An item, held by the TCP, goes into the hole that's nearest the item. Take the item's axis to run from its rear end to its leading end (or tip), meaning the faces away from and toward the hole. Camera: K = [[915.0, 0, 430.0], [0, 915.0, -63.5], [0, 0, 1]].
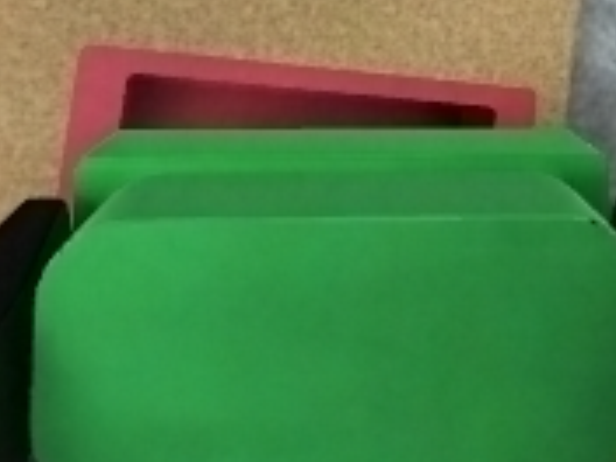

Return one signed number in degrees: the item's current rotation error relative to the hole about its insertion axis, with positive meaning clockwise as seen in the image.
-7
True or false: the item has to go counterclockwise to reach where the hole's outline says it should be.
False.
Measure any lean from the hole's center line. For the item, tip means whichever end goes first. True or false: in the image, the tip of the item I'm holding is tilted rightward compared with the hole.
True
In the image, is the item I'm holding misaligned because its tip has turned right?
Yes
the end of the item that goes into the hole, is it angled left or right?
right
